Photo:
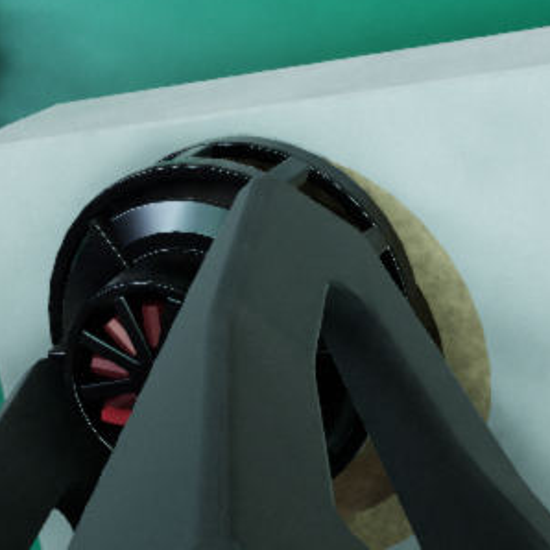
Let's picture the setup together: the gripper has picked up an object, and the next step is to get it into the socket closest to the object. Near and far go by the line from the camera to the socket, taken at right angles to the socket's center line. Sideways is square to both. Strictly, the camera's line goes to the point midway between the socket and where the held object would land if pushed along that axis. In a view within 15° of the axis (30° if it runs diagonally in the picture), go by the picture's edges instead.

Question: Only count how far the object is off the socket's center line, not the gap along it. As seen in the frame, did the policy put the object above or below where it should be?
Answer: Above
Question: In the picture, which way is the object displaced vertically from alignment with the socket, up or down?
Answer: Up
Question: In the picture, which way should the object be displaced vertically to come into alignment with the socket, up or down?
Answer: Down
